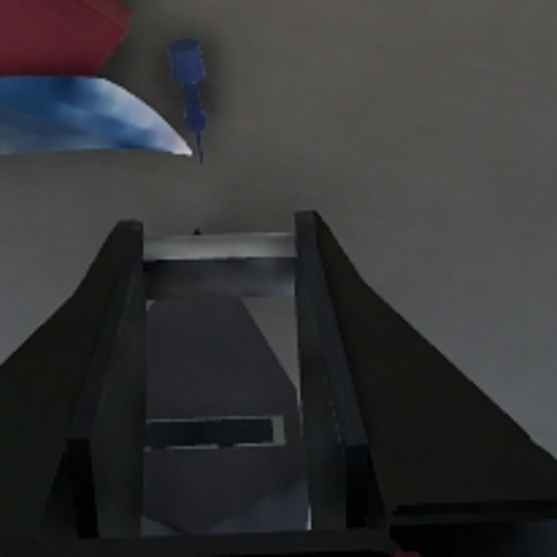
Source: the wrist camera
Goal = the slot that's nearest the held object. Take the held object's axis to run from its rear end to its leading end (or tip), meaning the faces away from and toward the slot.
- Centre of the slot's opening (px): [196, 433]
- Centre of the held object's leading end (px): [224, 286]
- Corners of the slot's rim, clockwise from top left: [120, 423], [271, 417], [274, 443], [118, 449]
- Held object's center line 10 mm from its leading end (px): [223, 250]
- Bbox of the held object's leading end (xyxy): [146, 271, 301, 300]
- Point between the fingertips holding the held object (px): [223, 275]
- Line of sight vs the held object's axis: 41°
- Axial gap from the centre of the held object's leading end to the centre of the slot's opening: 32 mm
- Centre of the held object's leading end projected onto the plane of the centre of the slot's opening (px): [224, 415]
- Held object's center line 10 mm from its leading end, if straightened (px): [223, 242]
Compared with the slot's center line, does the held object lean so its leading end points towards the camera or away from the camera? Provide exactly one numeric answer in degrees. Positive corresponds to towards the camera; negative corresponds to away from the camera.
-14
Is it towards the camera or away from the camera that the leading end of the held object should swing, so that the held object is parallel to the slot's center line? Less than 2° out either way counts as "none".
Towards
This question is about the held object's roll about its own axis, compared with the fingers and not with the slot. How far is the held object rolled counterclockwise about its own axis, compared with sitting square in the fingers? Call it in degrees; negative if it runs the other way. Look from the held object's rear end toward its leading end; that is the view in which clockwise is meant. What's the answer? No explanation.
0
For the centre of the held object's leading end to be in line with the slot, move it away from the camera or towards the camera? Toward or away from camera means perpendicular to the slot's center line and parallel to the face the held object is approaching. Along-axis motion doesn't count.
Towards
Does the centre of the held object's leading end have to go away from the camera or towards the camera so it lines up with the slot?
Towards
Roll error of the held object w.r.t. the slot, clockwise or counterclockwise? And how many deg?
Clockwise, 1°
